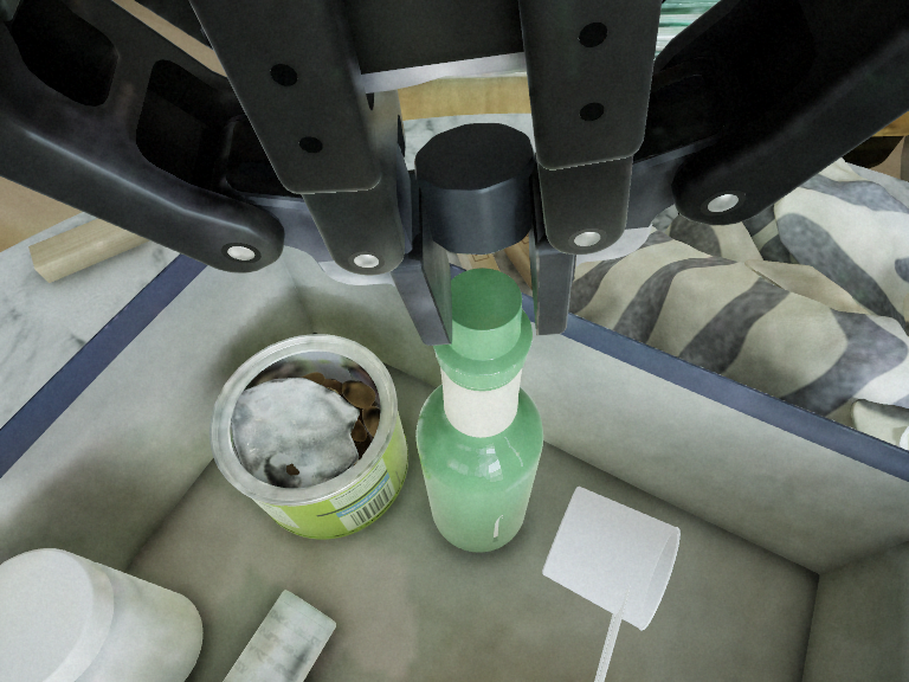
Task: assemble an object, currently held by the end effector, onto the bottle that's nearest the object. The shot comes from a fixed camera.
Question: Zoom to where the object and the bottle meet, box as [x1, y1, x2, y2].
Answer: [290, 50, 630, 390]
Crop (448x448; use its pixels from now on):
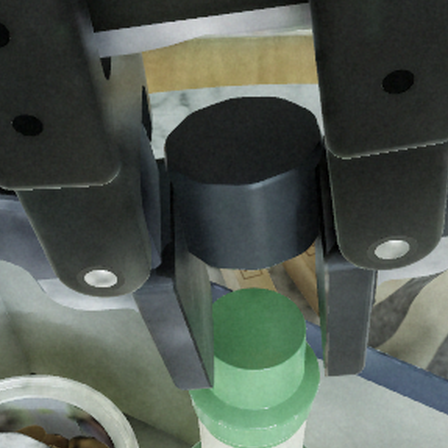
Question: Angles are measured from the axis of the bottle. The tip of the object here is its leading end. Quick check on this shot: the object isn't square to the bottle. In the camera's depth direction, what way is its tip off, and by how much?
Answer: Toward the camera, 6°
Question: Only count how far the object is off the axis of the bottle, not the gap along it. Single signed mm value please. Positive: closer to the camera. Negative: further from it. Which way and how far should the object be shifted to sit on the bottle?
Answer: -3.5
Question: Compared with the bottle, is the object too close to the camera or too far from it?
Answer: Too close
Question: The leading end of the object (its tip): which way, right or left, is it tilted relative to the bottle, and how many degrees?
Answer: Right, 7°
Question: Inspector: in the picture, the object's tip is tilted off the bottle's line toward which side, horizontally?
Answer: Right
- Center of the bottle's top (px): (253, 327)
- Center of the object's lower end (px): (252, 223)
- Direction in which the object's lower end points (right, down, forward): [0.15, 0.63, 0.76]
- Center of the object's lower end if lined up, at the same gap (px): (255, 207)
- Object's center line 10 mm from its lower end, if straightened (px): (252, 171)
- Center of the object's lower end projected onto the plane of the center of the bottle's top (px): (250, 341)
